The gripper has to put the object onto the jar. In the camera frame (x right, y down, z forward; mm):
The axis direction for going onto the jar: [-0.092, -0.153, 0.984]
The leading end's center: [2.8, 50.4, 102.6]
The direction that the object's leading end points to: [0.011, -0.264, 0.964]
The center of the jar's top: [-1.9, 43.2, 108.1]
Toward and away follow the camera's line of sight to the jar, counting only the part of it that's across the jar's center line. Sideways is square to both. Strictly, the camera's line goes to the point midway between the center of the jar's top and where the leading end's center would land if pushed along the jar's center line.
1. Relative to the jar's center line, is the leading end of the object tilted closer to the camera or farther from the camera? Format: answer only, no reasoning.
Closer
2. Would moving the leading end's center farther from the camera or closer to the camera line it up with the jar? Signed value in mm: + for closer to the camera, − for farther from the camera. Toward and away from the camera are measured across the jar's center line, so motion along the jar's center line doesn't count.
7
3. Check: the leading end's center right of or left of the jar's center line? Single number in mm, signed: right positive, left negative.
3
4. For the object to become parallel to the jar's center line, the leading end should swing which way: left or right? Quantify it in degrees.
Left, 7°
